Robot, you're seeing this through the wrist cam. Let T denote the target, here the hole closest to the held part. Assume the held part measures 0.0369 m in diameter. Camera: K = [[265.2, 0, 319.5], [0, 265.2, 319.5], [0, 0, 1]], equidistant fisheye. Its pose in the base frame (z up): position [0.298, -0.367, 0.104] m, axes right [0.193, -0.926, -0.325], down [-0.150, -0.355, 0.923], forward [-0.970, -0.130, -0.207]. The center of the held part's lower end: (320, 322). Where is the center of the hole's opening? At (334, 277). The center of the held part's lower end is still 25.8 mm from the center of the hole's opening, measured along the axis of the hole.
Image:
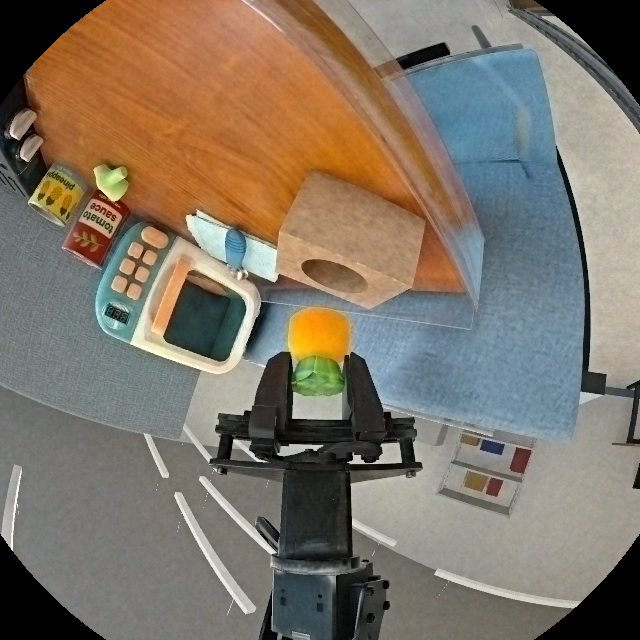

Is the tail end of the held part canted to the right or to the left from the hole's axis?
right
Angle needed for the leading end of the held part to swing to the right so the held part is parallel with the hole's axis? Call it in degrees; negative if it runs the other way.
+14
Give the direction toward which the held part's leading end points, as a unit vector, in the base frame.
[-0.34, 0.20, -0.92]
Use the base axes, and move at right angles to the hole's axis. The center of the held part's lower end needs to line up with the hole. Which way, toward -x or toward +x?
+x
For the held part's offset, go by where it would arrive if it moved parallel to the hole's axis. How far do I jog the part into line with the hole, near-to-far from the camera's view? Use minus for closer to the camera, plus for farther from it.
-13 mm
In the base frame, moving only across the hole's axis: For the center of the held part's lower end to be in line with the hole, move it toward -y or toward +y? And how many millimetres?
3 mm +y
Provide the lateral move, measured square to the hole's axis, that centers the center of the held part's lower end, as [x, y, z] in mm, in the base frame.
[12.5, 2.6, 0.0]
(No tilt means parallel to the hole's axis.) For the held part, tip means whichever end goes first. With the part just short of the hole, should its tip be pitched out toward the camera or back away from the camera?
Out toward the camera
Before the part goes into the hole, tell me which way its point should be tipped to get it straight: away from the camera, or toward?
Toward
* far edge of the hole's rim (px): (330, 288)
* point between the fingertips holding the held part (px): (318, 362)
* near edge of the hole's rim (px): (339, 263)
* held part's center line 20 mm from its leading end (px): (318, 352)
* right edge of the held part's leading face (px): (349, 326)
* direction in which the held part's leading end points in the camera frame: [0.05, -0.87, 0.50]
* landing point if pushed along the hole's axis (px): (333, 285)
